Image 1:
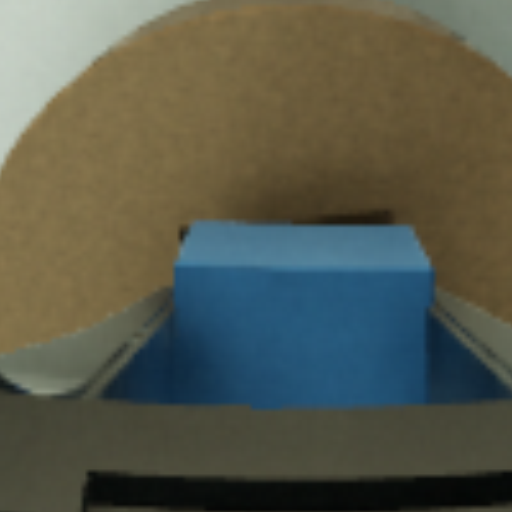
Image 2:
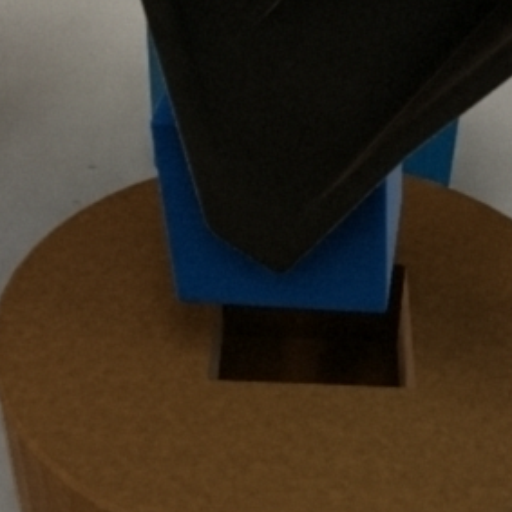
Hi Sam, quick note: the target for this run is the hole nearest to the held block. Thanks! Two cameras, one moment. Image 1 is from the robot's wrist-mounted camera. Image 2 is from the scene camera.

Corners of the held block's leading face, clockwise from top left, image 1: [192, 219], [411, 224], [405, 421], [187, 416]
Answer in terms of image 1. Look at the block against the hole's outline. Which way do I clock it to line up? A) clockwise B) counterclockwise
B
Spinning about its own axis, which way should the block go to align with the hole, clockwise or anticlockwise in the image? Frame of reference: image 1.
It should go anticlockwise.
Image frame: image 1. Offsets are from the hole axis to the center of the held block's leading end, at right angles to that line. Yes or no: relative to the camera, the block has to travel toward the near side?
No
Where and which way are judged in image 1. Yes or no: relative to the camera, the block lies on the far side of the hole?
No
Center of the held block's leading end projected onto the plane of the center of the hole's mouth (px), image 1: [298, 296]
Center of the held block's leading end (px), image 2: [296, 248]
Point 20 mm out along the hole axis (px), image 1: [296, 363]
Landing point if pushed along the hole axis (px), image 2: [293, 314]
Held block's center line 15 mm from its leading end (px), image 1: [300, 354]
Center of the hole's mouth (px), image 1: [294, 315]
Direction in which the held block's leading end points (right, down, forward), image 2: [-0.04, 0.73, 0.68]
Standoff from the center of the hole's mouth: 12.7 mm
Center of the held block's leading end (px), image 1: [299, 324]
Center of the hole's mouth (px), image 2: [313, 318]
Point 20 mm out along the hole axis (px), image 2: [319, 211]
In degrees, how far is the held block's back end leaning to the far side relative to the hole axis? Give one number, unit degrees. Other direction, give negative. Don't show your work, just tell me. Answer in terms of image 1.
-5
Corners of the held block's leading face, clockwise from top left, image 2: [217, 188], [401, 199], [386, 315], [176, 303]
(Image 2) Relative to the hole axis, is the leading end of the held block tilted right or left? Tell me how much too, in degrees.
5° right
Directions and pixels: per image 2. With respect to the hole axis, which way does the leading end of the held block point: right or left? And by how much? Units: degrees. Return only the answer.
5° right
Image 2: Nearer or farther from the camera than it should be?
farther
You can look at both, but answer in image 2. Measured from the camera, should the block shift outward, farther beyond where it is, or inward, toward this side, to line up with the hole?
Inward
